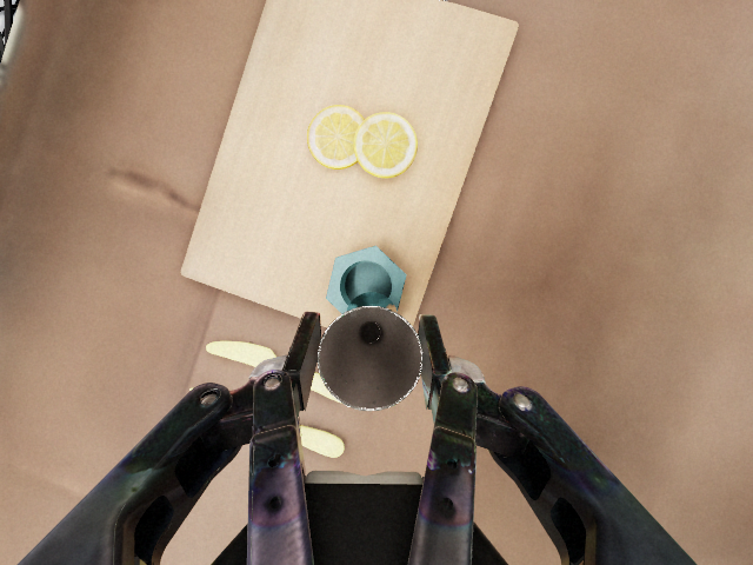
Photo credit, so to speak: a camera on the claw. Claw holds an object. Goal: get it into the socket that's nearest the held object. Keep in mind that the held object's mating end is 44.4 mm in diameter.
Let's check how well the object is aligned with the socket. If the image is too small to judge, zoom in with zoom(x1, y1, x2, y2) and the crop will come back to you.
zoom(300, 220, 490, 410)
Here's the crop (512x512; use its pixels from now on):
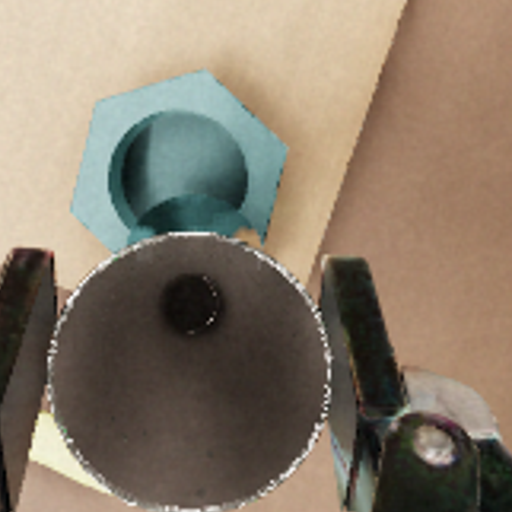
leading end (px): x=193, y=265
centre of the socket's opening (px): x=177, y=179
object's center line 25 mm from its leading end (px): x=192, y=279
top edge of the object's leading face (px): x=193, y=194
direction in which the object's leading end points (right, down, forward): [-0.01, -0.03, 1.00]
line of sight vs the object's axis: 9°
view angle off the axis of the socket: 6°
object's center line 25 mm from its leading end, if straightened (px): x=186, y=278
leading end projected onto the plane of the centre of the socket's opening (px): x=194, y=262
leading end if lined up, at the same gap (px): x=175, y=180
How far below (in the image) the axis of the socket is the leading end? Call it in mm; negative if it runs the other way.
26
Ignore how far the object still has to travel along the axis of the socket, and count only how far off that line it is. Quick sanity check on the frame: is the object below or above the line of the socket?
Below
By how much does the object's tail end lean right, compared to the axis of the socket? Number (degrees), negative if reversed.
4
